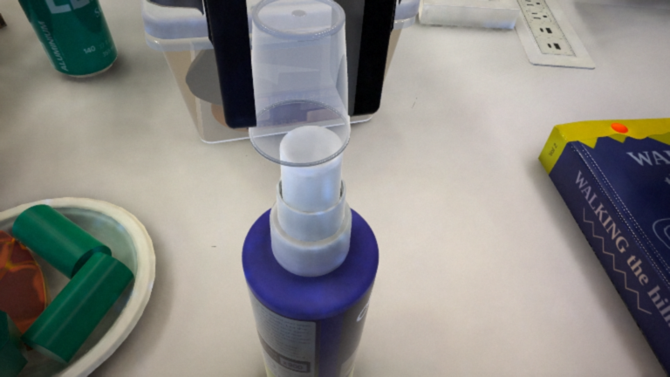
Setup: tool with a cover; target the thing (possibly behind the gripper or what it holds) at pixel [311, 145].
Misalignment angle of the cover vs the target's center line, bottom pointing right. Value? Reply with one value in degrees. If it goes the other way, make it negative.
-1

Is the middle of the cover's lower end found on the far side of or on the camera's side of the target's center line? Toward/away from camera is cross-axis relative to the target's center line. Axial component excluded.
camera's side

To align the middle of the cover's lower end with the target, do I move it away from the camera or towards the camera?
away

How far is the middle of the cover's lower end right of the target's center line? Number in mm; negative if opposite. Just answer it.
-3.1

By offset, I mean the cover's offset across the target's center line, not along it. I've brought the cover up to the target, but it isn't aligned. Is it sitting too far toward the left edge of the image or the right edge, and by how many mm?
The left edge, 3.1 mm

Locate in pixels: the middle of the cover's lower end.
(300, 132)

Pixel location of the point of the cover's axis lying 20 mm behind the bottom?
(299, 62)

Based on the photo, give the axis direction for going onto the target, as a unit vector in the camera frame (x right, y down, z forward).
[-0.05, 0.66, 0.75]

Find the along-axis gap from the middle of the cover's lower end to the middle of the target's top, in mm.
7.5

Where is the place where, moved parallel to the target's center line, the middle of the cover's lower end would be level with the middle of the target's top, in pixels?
(300, 153)
